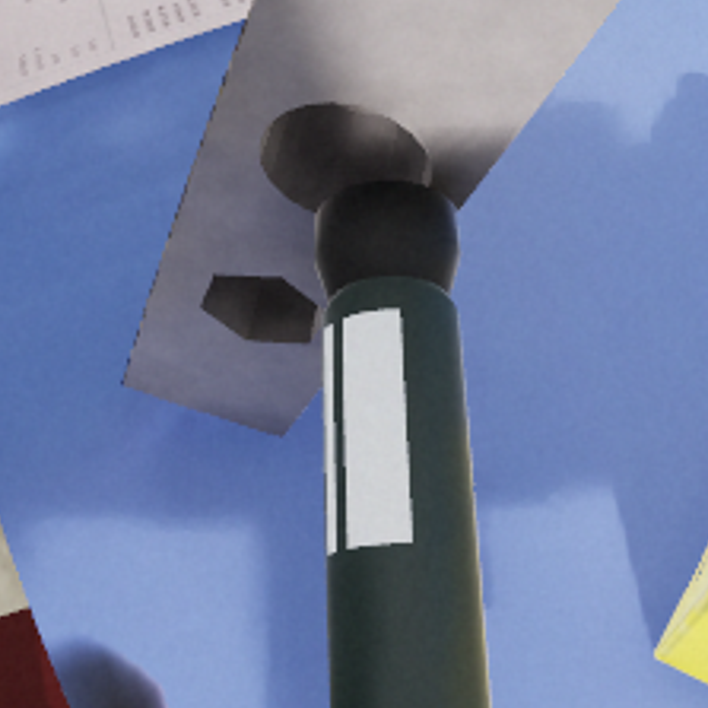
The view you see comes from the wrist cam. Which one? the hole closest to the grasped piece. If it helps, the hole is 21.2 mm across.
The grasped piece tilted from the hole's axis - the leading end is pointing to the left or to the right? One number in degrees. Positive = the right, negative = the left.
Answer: -11

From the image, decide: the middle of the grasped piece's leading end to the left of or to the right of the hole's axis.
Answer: Right

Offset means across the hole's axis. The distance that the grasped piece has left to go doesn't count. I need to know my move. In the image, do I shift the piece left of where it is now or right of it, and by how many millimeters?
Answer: Left of it, 6.0 mm

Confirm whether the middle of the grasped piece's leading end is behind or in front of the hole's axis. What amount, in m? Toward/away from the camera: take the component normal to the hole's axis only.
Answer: 0.0045 m behind

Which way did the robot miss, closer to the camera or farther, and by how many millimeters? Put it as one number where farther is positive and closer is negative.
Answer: +4.5 mm

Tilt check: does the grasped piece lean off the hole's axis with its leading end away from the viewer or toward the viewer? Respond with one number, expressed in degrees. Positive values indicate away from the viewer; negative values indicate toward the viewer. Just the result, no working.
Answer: -4
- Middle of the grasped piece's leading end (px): (385, 207)
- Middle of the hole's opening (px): (344, 166)
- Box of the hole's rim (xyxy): [259, 103, 431, 221]
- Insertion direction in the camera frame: [0.11, -0.75, 0.65]
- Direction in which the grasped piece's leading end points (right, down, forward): [-0.06, -0.82, 0.56]
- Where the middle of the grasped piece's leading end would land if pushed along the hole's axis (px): (387, 199)
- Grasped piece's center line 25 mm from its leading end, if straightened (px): (352, 383)
